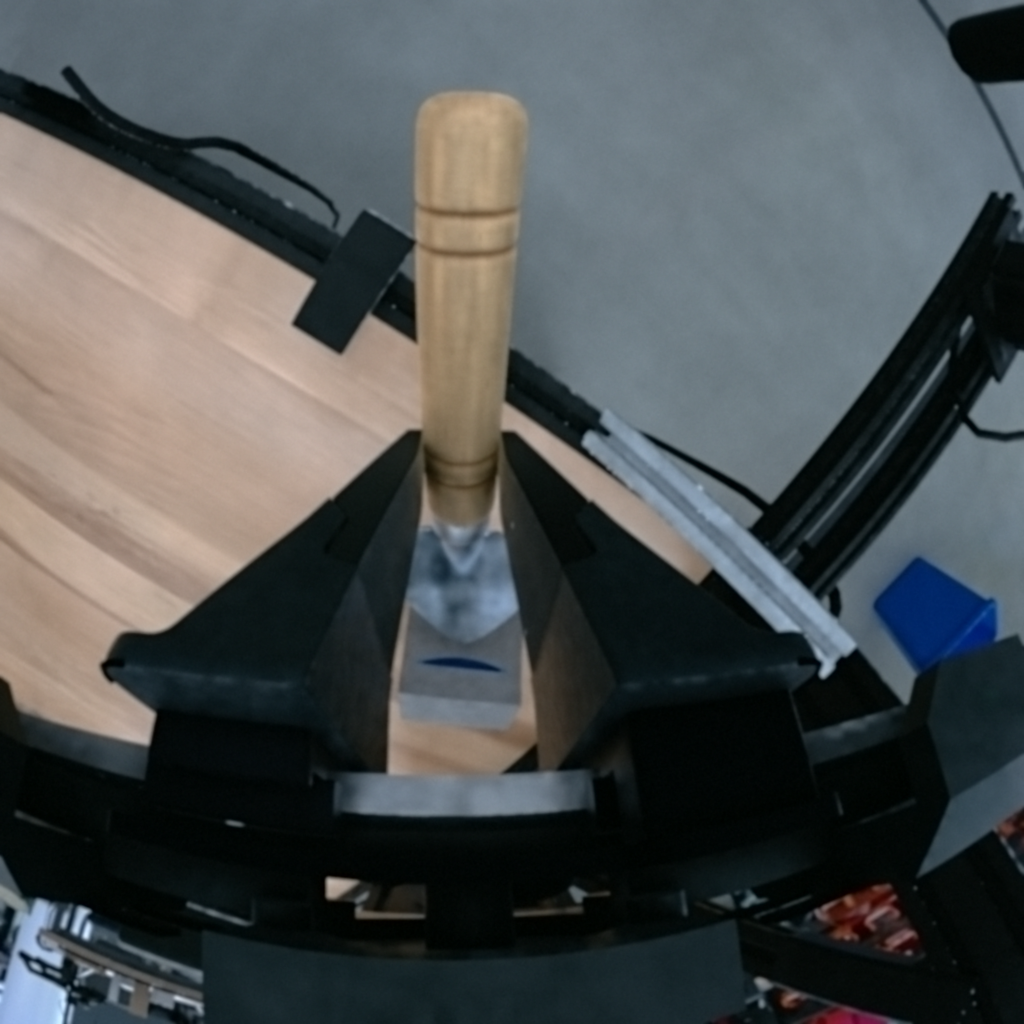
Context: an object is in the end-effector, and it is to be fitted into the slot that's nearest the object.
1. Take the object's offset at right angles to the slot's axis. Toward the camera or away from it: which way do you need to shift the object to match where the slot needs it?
Toward
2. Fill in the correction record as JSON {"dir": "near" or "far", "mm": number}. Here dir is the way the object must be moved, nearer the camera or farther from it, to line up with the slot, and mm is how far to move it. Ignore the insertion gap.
{"dir": "near", "mm": 3}
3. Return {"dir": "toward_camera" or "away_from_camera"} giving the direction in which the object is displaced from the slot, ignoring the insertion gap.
{"dir": "away_from_camera"}
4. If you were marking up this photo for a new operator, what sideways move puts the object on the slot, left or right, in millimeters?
Right, 1 mm
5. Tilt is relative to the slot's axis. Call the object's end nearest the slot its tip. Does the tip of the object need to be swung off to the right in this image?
No.
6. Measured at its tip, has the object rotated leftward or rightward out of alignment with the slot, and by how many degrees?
Rightward, 5°
